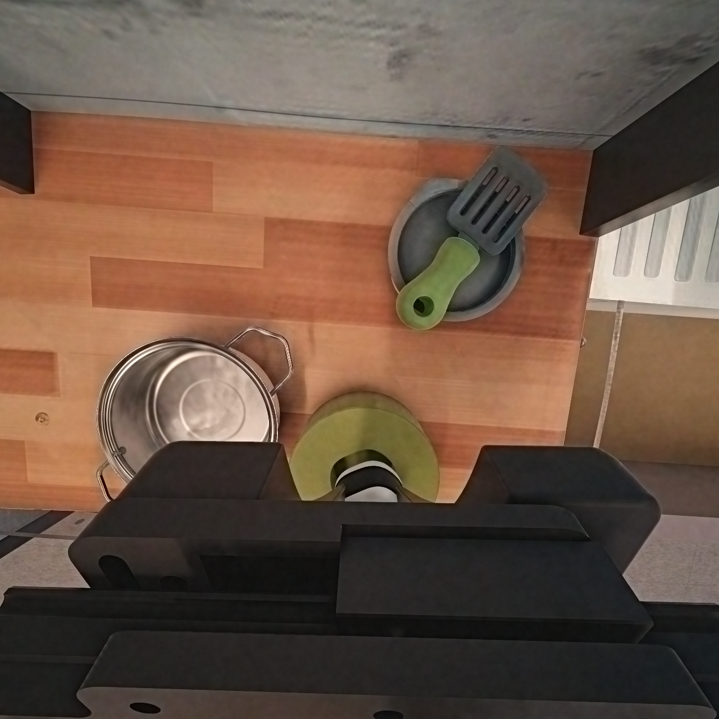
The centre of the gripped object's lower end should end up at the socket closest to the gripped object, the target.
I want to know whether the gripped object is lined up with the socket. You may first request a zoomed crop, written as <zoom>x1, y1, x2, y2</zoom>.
<zoom>310, 390, 460, 540</zoom>
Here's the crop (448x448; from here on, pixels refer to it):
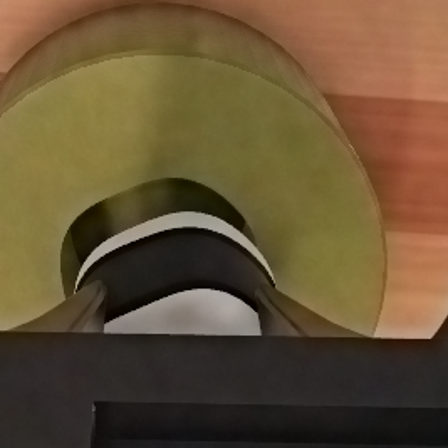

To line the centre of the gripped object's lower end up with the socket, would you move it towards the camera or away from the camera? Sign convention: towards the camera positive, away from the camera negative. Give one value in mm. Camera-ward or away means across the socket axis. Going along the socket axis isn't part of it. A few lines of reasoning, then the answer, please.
Leading end at (174, 299), socket at (159, 272)
Gap along the axis ≈ 4.6 mm
Pushed straight in, it lands at (173, 285)
Its miss has a component of 13.8 px away from the camera
Scale that way ≈ 5.17 px/mm
Offset = 13.8 / 5.17 = 2.7 mm
Final answer: 2.7

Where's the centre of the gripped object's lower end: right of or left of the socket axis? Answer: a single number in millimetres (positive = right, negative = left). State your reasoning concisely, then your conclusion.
Leading end at (174, 299), socket at (159, 272)
Gap along the axis ≈ 4.6 mm
Pushed straight in, it lands at (173, 285)
Its miss has a component of 14.0 px right
Scale that way ≈ 5.53 px/mm
Offset = 14.0 / 5.53 = 2.5 mm
Final answer: 2.5

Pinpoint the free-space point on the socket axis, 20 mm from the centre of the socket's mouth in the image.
(161, 338)

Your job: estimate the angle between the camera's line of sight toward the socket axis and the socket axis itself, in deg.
29

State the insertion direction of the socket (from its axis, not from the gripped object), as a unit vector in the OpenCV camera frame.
[0.00, -0.14, 0.99]

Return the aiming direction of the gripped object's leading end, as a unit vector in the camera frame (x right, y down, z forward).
[0.00, -0.13, 0.99]

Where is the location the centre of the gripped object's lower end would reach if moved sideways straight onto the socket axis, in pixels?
(159, 285)
